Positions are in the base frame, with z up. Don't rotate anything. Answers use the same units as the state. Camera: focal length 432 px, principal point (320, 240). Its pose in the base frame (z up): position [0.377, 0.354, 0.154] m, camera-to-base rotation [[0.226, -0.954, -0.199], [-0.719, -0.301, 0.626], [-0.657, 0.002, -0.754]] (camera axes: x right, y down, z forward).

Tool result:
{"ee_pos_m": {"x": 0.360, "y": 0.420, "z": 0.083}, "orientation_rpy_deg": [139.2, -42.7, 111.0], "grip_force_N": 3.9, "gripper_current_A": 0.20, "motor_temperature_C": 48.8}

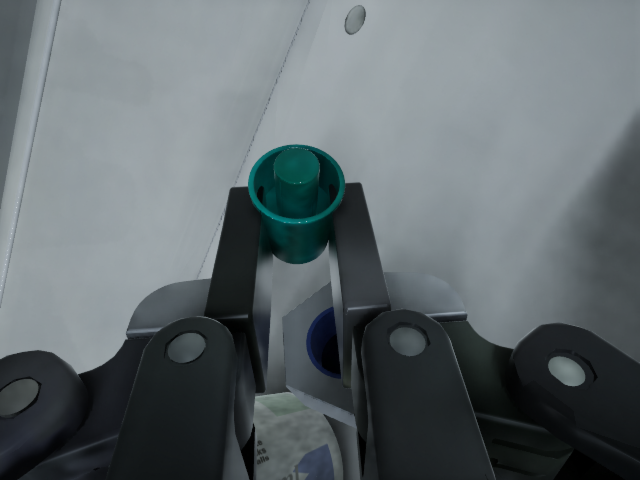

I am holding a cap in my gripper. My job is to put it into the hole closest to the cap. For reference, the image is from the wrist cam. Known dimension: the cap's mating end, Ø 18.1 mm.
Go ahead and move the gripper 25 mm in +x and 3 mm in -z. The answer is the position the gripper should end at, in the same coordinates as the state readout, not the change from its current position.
{"x": 0.385, "y": 0.420, "z": 0.080}
